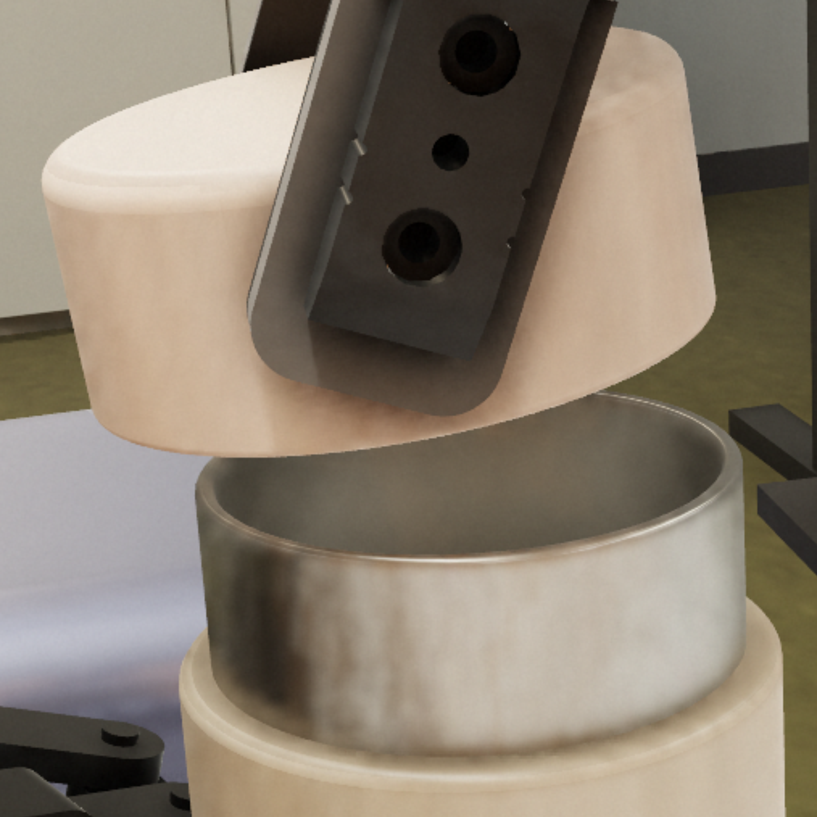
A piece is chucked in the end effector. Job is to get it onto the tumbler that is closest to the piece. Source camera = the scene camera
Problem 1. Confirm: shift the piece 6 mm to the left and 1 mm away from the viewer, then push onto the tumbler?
No. That move goes the wrong way. Tilt the piece's rear end 6° to the right, pivoting on its leading end. Move the piece 6 mm to the right and 1 mm away from the viewer. Then guide it straight on.
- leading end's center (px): [401, 347]
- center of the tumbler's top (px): [466, 461]
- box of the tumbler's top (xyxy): [193, 382, 741, 559]
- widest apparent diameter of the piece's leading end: 633 px
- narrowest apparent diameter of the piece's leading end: 172 px
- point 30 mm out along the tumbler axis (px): [449, 175]
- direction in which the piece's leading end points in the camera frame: [0.18, 0.94, 0.30]
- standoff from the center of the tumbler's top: 13 mm
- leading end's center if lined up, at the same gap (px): [459, 341]
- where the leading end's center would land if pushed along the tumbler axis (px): [409, 467]
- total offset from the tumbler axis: 6 mm
